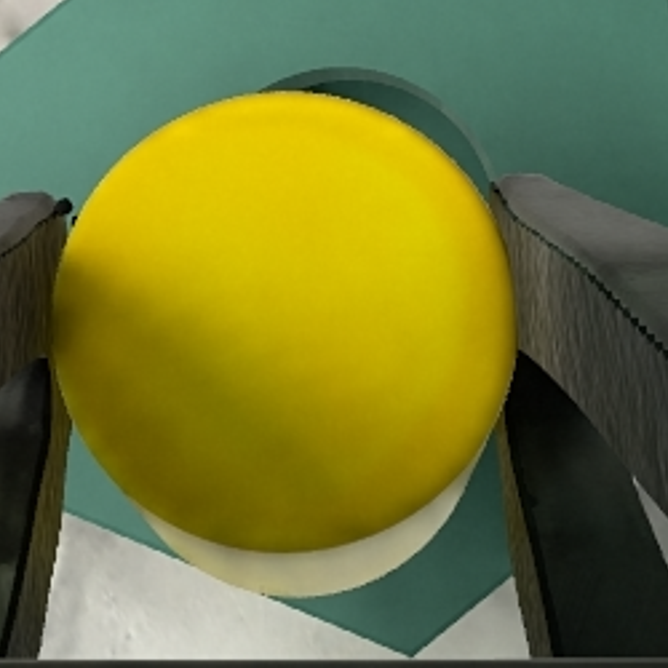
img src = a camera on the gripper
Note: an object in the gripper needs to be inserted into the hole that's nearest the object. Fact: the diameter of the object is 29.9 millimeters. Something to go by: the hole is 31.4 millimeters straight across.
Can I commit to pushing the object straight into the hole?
No. Tilt the object's tail end 3 degrees left and 20 degrees down in the image, pivoting on its leading end. Shift the object 2.7 mm right and 13.5 mm up in the image. Then push it straight in.

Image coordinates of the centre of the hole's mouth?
[342, 228]

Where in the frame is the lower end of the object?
[296, 403]

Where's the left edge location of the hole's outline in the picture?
[182, 228]

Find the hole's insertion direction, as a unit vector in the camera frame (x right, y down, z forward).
[0.09, 0.10, 0.99]

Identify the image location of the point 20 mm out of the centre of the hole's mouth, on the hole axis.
[330, 235]

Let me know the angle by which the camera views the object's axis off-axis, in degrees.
12 degrees

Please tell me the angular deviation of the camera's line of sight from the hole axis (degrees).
3 degrees

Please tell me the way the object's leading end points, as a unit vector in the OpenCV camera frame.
[0.03, 0.43, 0.90]

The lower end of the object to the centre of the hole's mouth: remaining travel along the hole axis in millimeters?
Can't tell exactly from nearly end-on: probably 13 to 29 mm. A look from the side would settle it.

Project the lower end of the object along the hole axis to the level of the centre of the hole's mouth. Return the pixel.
[315, 369]
